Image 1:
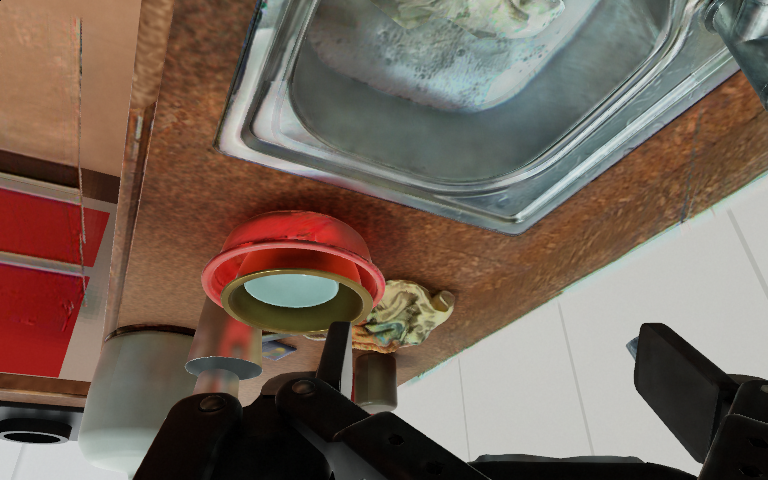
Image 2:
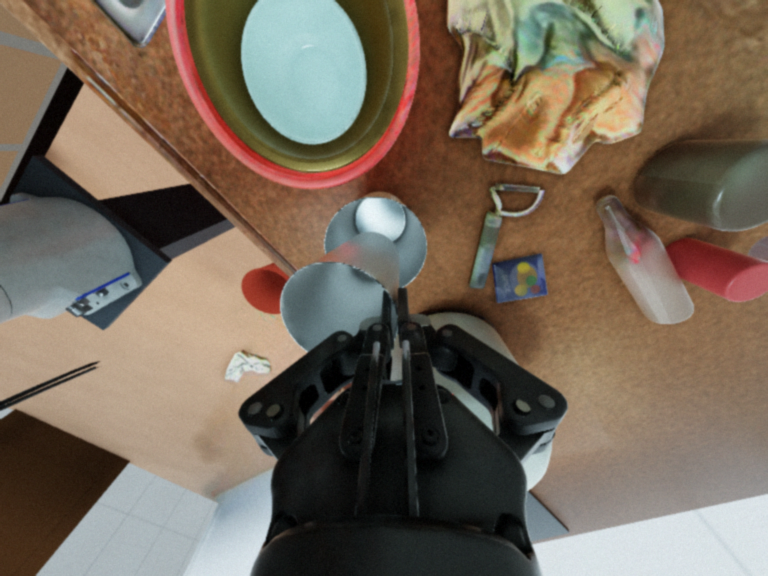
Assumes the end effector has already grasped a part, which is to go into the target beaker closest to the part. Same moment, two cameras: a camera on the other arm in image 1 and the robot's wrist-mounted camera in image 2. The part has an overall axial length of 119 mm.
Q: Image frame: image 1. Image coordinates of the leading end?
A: (219, 376)
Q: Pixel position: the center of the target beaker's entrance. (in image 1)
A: (224, 369)
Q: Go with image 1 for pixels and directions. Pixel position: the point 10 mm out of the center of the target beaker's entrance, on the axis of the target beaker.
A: (223, 376)
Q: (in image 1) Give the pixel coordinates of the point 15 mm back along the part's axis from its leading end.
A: (217, 385)
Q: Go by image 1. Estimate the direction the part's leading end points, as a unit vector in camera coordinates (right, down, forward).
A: [-0.01, -0.77, 0.64]
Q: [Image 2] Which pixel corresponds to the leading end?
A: (372, 258)
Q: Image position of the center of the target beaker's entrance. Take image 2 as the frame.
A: (375, 250)
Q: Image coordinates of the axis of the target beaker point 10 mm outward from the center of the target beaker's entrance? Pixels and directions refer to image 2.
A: (374, 253)
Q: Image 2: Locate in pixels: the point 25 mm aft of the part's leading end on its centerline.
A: (367, 266)
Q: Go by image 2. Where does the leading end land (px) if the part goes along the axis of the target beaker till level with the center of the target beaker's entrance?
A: (373, 254)
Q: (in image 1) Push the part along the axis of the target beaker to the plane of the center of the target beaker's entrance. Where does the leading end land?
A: (220, 369)
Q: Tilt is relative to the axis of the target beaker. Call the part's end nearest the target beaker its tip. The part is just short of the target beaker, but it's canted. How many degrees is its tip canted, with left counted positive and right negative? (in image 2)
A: -8°
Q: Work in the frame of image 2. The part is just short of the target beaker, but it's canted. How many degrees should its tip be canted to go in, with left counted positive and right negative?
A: +8°
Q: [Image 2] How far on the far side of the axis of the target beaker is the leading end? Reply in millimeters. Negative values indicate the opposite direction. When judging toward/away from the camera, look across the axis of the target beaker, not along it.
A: 5.1
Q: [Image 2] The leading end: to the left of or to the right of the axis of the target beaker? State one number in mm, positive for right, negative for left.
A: -1.6
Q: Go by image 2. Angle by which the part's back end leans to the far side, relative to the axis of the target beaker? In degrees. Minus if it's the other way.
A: -1
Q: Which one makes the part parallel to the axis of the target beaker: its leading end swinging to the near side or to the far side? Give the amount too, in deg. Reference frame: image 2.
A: 1 deg to the near side
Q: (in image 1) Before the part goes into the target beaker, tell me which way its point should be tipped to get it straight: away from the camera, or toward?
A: Toward
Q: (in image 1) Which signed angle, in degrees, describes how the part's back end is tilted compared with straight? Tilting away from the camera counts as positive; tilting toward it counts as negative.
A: -7°
